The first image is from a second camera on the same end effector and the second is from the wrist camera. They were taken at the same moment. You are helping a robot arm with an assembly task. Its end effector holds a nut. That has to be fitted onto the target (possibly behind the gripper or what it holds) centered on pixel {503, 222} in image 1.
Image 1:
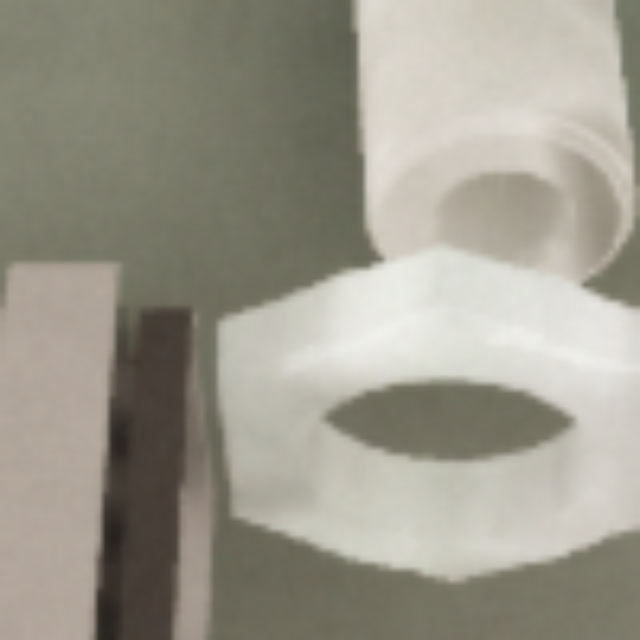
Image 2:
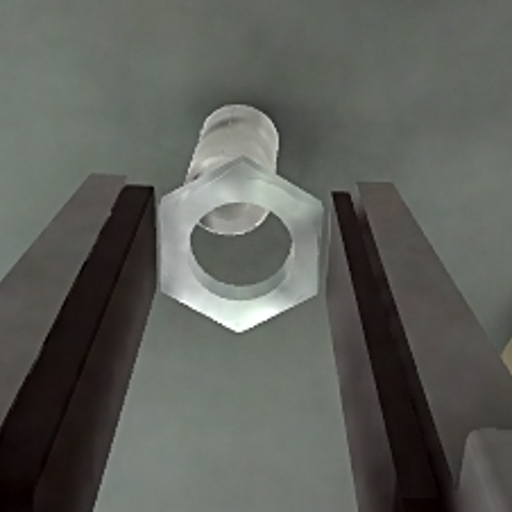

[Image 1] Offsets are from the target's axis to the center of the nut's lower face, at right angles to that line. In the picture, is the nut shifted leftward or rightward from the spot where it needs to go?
It's shifted leftward.

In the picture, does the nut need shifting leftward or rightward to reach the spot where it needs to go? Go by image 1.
It needs shifting rightward.

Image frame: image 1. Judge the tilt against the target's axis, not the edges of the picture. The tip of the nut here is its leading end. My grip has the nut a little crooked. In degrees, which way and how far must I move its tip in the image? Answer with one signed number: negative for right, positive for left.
4°

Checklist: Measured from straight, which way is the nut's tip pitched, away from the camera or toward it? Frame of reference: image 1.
The tip is pitched 9° toward the camera.

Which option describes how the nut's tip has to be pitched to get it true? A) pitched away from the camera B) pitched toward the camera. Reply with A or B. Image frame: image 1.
A

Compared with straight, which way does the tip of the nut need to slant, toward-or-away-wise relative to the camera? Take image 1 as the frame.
Away from the camera
